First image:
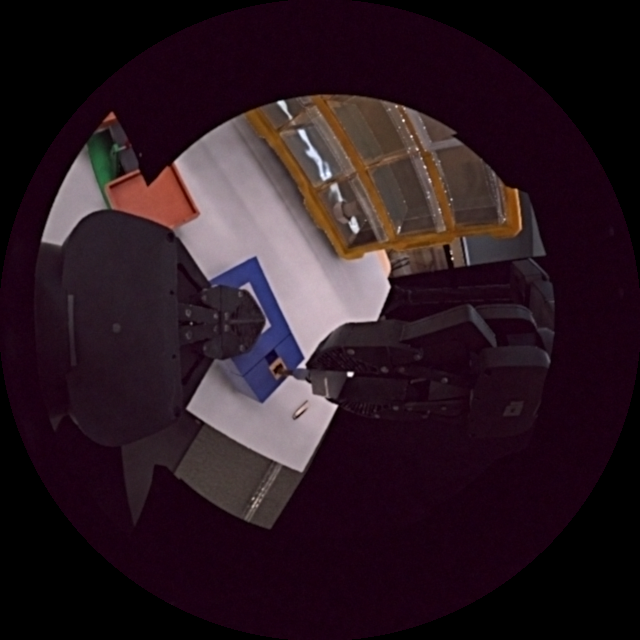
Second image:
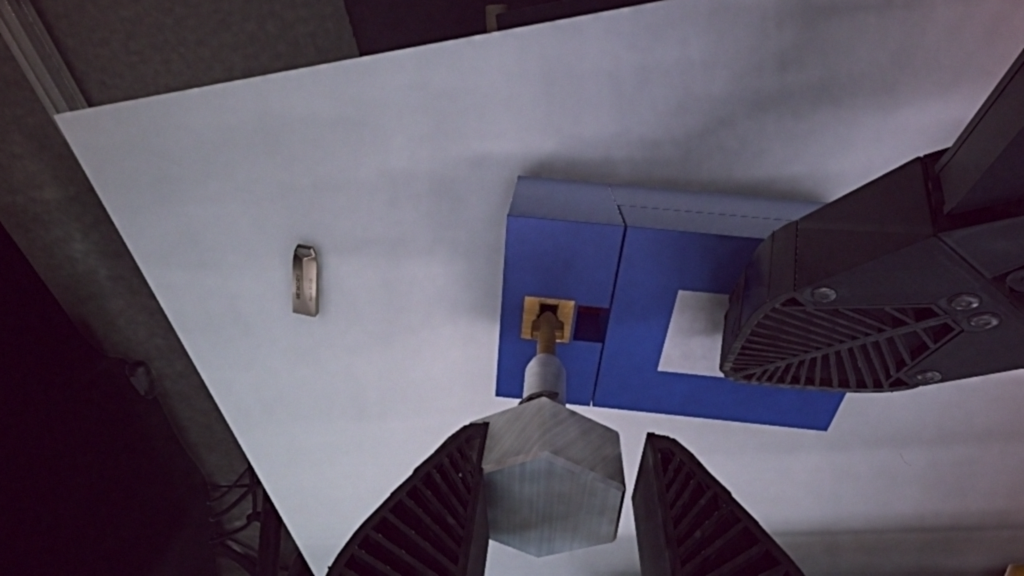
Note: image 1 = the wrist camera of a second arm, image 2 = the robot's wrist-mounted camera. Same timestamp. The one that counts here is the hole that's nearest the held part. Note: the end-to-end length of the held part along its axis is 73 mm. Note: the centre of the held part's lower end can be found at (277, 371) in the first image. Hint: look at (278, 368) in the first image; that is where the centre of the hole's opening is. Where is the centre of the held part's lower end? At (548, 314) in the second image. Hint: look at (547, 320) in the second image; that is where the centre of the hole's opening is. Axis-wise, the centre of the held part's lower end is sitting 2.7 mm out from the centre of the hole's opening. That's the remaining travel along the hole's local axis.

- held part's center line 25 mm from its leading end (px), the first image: (295, 373)
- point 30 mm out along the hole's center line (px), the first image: (297, 372)
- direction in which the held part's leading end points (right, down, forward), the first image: [-0.81, 0.07, 0.58]
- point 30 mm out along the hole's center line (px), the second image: (546, 371)
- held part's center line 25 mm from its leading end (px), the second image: (545, 363)
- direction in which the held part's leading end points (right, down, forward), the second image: [0.09, -0.56, 0.83]
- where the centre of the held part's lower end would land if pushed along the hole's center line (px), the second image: (548, 310)
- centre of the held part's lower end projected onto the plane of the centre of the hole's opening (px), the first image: (276, 371)

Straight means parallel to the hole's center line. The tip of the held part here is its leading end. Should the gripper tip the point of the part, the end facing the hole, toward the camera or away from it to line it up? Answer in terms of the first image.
Away from it

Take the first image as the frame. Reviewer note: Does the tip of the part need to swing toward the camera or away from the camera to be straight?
The tip needs to swing 4° away from the camera.

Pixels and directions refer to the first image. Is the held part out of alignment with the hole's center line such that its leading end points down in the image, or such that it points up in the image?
down

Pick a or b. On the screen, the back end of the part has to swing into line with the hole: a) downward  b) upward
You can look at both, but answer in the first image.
a

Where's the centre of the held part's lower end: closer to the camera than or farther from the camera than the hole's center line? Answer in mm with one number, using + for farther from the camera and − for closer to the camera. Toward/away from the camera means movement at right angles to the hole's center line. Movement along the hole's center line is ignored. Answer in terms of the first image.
-2

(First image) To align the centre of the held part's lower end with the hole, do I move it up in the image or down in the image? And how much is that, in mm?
3 mm up
